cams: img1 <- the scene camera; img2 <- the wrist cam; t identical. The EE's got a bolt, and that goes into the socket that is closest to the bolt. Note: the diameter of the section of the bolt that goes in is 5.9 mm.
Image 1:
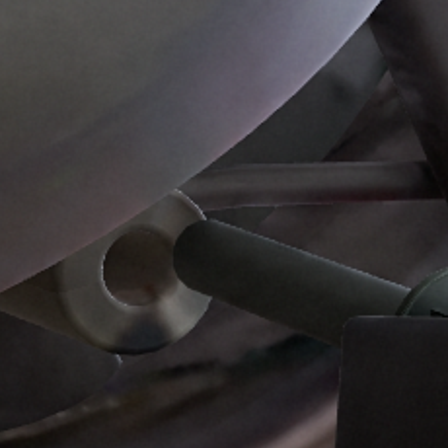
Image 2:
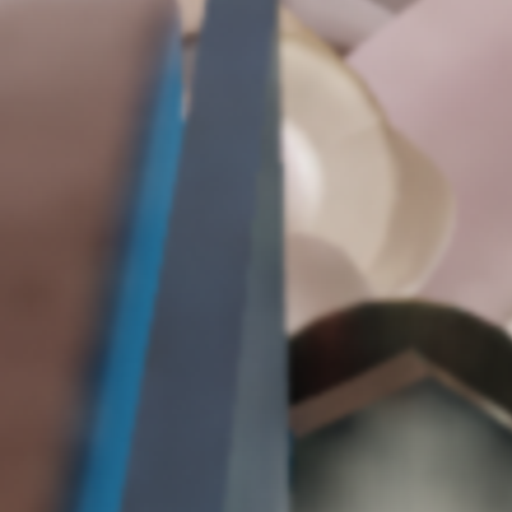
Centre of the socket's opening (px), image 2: (240, 187)
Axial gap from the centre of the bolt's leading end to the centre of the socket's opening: 11.1 mm
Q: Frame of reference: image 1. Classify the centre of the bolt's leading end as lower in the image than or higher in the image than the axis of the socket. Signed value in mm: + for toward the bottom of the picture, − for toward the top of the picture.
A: -2.7
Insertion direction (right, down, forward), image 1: [-0.68, -0.21, 0.71]
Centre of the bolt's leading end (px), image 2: (295, 298)
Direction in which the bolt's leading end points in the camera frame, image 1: [-0.69, -0.26, 0.67]
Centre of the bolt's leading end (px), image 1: (201, 253)
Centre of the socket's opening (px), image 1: (141, 269)
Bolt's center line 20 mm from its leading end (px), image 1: (341, 306)
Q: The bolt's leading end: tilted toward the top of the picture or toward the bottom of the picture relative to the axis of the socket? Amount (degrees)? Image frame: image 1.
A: Up, 2°
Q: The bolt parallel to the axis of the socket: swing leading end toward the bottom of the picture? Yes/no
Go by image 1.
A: Yes
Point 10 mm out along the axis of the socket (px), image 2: (267, 229)
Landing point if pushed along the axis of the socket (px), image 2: (264, 247)
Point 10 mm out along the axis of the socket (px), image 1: (199, 288)
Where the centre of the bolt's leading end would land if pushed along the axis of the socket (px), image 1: (135, 234)
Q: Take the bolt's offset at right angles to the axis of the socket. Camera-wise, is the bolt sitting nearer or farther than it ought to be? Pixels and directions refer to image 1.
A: nearer
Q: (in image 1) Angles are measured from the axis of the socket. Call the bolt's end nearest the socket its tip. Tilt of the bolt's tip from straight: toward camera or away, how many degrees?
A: Toward, 3°
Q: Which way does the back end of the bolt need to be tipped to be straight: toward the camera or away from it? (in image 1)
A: The back end needs to be tipped toward the camera.
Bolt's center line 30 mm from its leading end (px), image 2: (379, 450)
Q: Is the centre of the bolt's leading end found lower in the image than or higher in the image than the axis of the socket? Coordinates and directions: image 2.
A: Lower
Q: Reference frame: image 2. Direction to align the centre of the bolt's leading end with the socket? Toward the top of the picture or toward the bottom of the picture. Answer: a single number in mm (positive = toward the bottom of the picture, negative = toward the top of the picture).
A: -2.9
